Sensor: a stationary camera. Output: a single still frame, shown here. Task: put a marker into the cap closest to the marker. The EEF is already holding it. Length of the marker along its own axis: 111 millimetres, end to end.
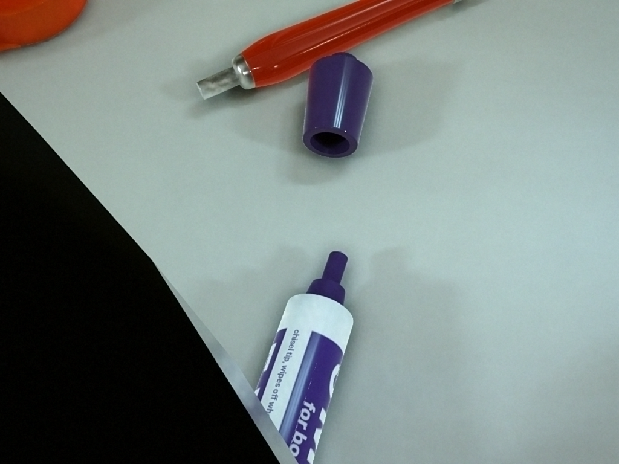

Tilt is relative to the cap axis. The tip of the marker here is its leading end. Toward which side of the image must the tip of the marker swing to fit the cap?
Left
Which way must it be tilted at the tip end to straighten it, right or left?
left
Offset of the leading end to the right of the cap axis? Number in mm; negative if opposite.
7
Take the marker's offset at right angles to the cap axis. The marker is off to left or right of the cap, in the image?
Right
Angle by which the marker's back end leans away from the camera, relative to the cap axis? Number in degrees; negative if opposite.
-9.4
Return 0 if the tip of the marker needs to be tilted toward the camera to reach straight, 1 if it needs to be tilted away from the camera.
0
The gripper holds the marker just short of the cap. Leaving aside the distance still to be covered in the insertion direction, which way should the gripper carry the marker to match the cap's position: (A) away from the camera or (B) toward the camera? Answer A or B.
B
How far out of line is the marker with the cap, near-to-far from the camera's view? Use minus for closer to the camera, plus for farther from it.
+1 mm
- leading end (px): (340, 250)
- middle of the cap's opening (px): (329, 143)
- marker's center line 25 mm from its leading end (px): (313, 332)
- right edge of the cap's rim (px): (349, 146)
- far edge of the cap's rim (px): (328, 154)
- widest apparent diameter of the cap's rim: 40 px
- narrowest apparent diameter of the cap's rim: 22 px
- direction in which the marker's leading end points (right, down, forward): [0.29, -0.78, 0.56]
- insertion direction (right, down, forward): [0.15, -0.89, 0.42]
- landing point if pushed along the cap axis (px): (355, 149)
